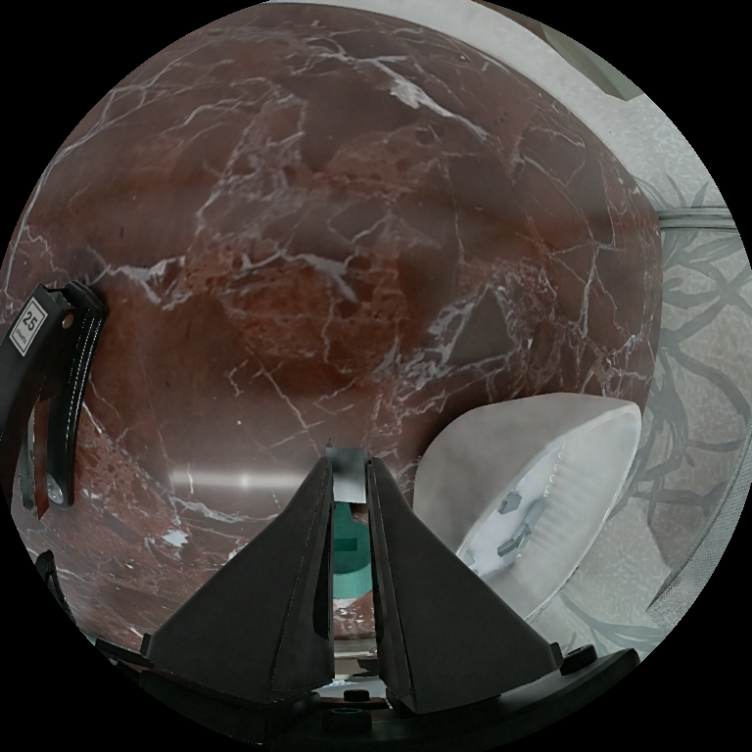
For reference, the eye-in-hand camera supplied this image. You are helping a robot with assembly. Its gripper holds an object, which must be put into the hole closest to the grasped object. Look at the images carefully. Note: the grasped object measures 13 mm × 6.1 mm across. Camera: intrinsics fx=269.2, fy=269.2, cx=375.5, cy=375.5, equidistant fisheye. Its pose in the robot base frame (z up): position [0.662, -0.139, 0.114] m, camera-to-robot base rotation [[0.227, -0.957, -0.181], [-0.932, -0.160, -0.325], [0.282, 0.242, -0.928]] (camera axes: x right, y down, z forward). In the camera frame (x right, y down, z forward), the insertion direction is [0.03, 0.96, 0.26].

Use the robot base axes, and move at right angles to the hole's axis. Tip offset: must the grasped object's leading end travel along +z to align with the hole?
no
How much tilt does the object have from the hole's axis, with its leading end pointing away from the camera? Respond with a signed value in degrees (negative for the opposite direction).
0.3
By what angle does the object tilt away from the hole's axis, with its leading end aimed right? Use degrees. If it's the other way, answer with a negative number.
-0.6
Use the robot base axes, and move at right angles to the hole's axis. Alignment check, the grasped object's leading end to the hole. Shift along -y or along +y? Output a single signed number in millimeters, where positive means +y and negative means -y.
6
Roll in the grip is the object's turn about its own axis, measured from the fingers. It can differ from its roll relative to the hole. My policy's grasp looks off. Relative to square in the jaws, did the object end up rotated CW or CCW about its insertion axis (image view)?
CW
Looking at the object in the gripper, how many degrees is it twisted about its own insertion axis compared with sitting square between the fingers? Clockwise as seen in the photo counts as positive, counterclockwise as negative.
9.9°
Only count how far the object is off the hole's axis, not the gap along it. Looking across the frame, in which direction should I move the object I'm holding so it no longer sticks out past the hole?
To the left.
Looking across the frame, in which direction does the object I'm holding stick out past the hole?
To the right.
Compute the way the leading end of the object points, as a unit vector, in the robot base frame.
[-0.97, -0.26, -0.01]
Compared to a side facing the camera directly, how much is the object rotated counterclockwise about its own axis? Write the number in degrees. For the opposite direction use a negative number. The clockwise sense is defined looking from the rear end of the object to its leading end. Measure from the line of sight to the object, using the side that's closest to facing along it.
-13.8
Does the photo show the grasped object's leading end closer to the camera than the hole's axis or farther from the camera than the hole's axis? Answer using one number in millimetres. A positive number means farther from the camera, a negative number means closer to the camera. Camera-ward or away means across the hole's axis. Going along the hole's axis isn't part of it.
-5
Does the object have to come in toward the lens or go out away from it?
out
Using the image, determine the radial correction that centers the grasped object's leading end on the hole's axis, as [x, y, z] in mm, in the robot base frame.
[-1.7, 6.1, -6.1]
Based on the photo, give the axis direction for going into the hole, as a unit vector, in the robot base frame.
[-0.96, -0.27, 0.00]
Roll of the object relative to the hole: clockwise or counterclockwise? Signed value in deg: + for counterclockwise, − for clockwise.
-9.9
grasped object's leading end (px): (350, 496)
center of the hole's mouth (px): (340, 544)
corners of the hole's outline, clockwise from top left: (325, 538), (357, 537), (357, 550), (323, 551)
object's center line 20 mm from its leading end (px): (346, 451)
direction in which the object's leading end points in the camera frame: [0.02, 0.96, 0.26]
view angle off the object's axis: 49.2 deg
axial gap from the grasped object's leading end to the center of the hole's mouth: 34 mm
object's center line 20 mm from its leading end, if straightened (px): (346, 451)
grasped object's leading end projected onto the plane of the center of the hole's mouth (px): (357, 551)
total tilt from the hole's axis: 0.7 deg
